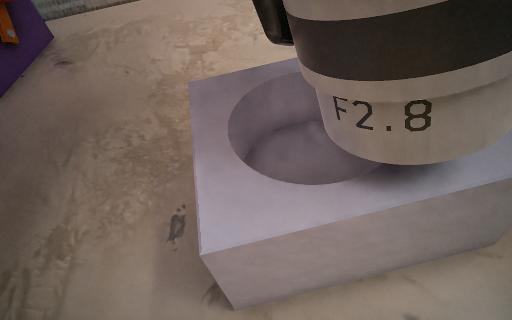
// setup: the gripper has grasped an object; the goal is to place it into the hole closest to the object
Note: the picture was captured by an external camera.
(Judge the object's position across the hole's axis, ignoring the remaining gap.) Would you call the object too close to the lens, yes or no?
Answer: Yes
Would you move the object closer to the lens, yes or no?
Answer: No
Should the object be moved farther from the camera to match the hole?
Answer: Yes
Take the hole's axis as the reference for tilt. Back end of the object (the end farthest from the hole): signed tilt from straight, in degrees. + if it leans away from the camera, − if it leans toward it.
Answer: 2°
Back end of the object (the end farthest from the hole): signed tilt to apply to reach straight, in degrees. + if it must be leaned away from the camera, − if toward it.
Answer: -2°
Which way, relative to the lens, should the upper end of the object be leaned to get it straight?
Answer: Toward the lens
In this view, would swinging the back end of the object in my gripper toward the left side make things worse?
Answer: Yes
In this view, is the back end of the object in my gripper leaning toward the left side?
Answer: Yes
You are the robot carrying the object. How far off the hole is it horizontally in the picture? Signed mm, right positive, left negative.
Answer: +29.1 mm
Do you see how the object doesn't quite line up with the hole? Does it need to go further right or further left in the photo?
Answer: It needs to go further left.
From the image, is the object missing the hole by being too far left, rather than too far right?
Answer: No
